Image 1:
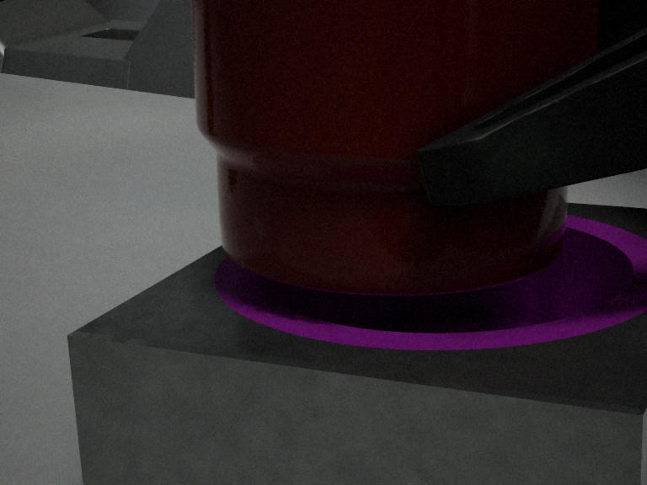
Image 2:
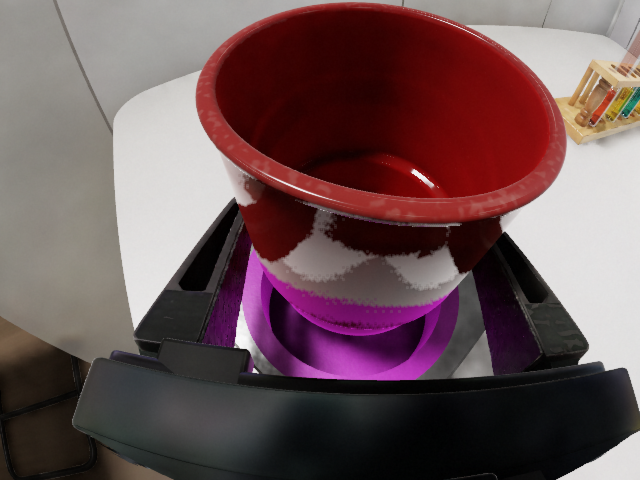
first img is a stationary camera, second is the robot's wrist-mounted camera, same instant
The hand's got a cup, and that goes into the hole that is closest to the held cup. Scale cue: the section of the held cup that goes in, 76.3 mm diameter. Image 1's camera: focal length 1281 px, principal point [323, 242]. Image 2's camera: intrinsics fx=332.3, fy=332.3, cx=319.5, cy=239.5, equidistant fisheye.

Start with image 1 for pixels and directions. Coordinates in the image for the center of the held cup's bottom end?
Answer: [391, 244]
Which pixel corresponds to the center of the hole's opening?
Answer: [441, 265]
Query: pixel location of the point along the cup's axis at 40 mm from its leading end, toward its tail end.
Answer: [392, 46]
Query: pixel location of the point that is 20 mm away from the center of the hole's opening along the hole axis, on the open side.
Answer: [439, 171]
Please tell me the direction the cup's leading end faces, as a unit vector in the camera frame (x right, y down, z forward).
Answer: [0.01, 0.96, 0.28]
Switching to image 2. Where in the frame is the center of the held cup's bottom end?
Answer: [357, 256]
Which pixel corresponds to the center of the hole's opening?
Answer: [352, 284]
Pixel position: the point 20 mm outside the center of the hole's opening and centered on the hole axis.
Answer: [357, 261]
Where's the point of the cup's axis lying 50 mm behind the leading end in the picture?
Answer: [371, 175]
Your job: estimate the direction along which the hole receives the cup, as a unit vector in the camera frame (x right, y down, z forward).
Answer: [0.00, 0.54, 0.84]
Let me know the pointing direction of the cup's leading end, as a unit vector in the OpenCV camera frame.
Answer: [0.01, 0.51, 0.86]
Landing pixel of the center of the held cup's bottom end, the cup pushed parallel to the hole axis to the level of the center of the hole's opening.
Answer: [355, 262]
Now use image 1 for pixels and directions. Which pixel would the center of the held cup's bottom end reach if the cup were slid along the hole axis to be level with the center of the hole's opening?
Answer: [391, 270]
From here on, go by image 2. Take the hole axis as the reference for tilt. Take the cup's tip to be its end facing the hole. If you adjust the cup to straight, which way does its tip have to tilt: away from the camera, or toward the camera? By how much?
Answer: Toward the camera, 2.1 degrees
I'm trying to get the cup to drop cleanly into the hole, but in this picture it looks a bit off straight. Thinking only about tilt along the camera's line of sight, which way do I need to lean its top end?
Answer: Away from the camera
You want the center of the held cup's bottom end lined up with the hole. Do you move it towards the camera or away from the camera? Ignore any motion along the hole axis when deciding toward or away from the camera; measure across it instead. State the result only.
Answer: Towards
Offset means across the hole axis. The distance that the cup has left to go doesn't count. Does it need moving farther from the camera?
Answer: No.
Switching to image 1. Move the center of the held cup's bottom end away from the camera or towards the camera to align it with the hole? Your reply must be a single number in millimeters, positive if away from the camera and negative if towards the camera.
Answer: 2.8
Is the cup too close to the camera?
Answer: Yes.
